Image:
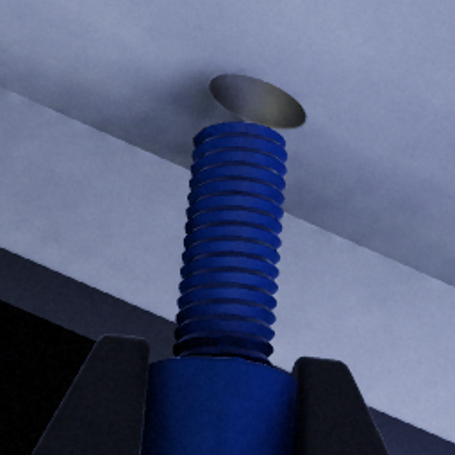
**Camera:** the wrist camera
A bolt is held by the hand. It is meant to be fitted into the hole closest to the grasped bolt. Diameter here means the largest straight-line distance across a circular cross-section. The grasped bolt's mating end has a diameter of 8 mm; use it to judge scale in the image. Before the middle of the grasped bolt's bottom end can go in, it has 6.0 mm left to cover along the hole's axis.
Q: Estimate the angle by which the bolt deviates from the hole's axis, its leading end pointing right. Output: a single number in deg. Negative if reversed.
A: -16

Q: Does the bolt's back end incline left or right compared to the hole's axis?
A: right

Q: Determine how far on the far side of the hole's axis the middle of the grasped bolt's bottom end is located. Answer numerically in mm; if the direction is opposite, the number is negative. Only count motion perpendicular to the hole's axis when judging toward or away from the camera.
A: -5

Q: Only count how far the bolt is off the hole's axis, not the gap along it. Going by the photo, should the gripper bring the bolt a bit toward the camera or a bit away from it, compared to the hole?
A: A bit away from the camera, 5 mm.
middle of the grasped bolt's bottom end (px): [241, 142]
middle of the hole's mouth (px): [256, 103]
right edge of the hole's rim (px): [303, 122]
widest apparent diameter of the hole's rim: 99 px
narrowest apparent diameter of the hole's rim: 42 px
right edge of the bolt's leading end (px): [288, 148]
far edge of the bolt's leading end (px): [234, 161]
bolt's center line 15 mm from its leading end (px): [226, 311]
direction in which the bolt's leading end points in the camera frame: [0.09, -0.91, 0.39]
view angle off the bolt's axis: 65 degrees
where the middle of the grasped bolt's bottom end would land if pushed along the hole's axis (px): [265, 82]
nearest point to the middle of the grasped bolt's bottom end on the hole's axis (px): [233, 161]
